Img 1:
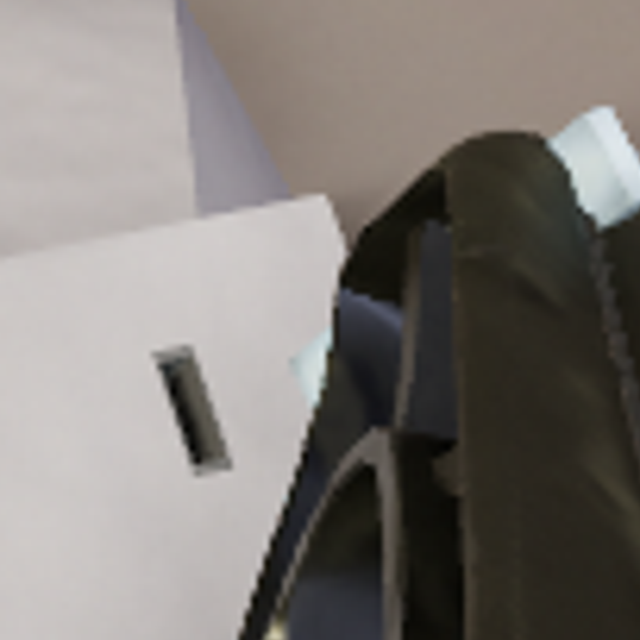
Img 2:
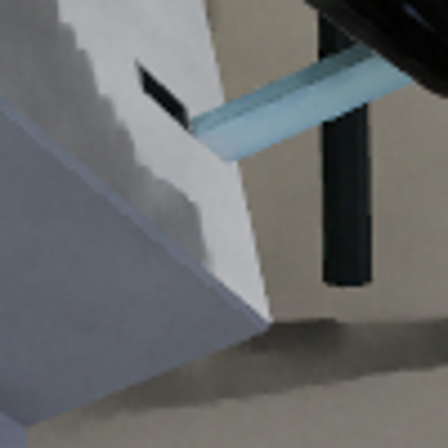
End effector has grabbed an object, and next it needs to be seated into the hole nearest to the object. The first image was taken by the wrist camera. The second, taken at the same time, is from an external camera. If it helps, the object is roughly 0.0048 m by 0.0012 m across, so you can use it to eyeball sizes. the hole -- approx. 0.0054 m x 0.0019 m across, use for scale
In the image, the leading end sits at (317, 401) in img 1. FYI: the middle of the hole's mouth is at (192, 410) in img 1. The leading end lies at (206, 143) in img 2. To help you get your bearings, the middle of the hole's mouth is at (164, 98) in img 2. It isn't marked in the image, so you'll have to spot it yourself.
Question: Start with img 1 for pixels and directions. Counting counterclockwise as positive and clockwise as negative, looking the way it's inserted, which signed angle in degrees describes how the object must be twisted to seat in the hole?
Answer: -7°

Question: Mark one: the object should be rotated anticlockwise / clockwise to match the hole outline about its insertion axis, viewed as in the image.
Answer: clockwise
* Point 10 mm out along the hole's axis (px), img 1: (269, 339)
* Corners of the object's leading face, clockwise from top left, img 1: (286, 361), (306, 354), (348, 441), (328, 448)
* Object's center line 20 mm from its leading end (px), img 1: (496, 252)
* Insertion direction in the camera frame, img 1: [-0.40, 0.34, 0.85]
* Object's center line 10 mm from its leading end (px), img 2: (363, 73)
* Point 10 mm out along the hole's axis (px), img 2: (315, 31)
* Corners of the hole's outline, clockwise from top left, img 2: (139, 65), (183, 105), (188, 131), (144, 91)
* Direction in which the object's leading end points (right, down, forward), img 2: [-0.84, 0.40, 0.36]
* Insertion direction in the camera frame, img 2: [-0.85, 0.39, 0.36]
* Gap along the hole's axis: 2.7 mm
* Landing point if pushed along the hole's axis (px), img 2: (165, 160)
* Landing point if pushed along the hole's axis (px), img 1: (296, 418)

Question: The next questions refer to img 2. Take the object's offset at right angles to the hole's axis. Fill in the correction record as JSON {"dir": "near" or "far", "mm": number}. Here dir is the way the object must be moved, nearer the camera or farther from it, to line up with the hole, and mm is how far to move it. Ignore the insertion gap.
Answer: {"dir": "far", "mm": 4.4}

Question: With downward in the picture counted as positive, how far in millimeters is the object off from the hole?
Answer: +3.3 mm

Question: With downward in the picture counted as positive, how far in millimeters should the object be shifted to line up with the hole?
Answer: -3.3 mm
